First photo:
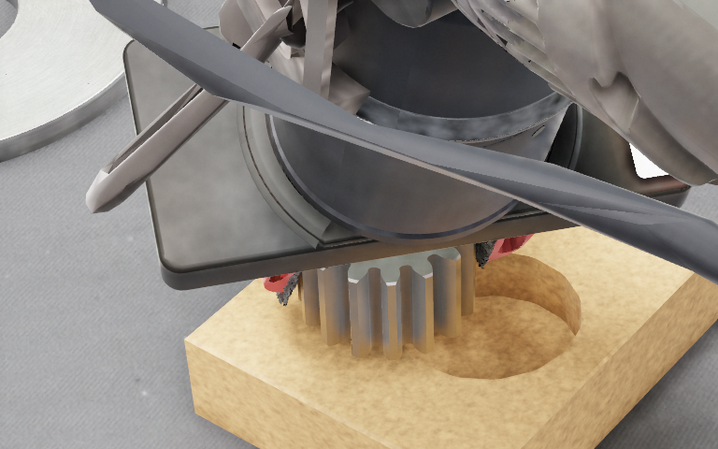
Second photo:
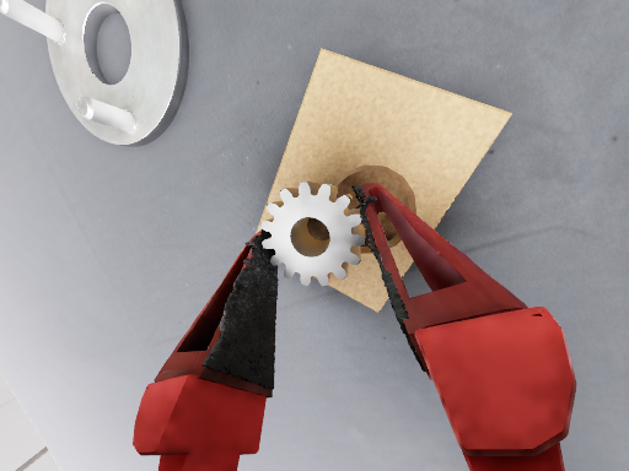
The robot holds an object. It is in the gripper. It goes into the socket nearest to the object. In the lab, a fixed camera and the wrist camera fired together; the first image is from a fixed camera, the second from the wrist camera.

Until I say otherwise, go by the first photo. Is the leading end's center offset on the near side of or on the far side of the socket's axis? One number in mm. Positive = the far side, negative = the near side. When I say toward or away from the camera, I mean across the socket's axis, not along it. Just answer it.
-2

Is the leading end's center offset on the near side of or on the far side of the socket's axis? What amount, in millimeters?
Near side, 2 mm

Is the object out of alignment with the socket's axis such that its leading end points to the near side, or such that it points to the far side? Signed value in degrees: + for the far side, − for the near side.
2

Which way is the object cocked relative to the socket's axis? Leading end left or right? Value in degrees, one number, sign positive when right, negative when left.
-1

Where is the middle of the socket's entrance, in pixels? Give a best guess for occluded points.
(486, 313)

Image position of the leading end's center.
(387, 298)

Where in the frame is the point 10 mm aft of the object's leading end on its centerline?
(386, 267)

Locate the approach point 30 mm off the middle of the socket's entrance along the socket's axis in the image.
(483, 217)

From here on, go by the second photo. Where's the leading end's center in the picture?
(321, 226)

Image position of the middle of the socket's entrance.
(367, 211)

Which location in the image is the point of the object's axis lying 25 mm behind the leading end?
(309, 237)

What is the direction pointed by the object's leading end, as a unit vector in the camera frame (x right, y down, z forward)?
[0.22, -0.23, 0.95]

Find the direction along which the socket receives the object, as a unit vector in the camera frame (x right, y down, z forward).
[0.26, -0.19, 0.95]

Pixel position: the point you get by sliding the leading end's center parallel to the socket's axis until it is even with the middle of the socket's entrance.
(324, 224)

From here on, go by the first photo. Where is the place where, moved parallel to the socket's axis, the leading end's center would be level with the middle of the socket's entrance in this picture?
(389, 322)

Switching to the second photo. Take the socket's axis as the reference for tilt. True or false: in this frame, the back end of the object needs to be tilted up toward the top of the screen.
True

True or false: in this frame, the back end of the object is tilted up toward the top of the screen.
False
